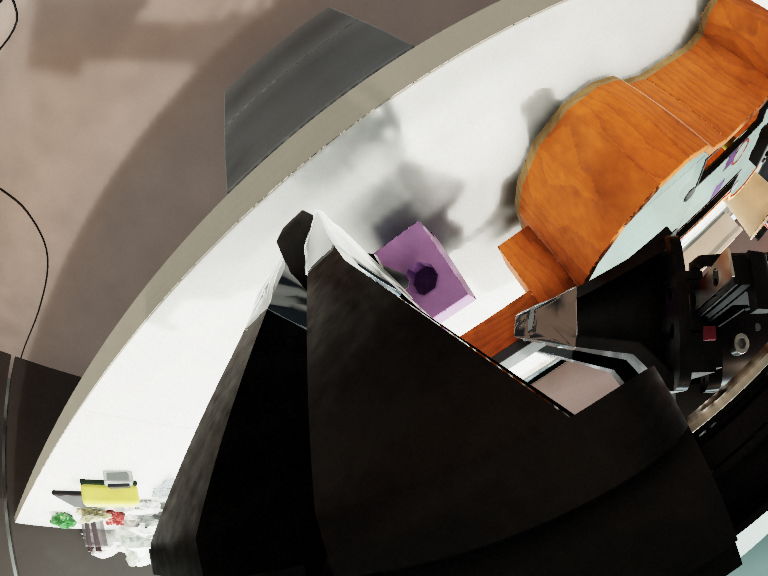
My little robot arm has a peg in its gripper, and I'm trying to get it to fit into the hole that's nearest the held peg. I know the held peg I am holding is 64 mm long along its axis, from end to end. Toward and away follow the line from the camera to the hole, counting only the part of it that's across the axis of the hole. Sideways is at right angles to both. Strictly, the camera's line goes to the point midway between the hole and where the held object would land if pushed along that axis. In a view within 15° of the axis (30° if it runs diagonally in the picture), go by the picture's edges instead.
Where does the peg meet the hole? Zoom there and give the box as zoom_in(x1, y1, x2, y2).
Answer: zoom_in(370, 220, 480, 330)
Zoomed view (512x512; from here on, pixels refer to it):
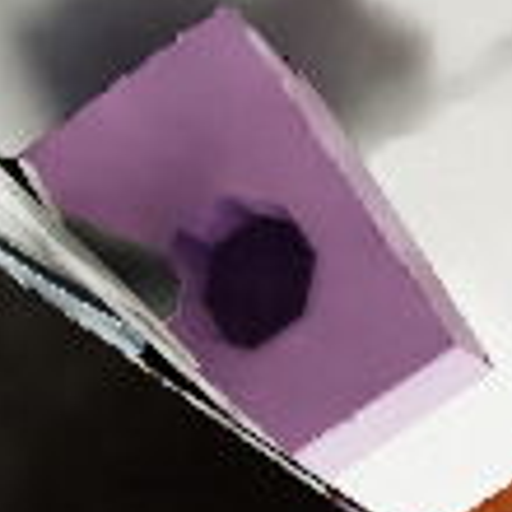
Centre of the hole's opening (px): (239, 271)
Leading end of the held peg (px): (157, 296)
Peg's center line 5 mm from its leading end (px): (132, 288)
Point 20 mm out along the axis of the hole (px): (169, 240)
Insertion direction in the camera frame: [0.36, 0.08, 0.93]
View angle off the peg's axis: 25°
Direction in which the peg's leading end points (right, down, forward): [0.45, 0.12, 0.89]
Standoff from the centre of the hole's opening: 2.1 mm
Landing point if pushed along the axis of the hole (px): (164, 298)
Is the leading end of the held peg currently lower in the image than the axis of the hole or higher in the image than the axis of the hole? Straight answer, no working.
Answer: Lower
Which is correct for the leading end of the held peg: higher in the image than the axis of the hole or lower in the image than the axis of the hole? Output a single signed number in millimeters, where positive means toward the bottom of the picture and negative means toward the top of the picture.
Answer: 4.4
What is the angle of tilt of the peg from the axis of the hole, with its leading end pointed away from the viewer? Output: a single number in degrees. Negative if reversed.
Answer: -6
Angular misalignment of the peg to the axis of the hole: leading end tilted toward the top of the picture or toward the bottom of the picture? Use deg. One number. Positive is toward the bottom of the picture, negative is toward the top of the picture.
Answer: 0
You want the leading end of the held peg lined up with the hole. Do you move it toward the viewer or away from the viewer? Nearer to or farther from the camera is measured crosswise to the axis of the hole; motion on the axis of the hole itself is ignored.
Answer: Toward
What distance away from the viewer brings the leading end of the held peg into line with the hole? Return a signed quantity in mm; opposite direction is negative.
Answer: -5.3
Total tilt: 6°
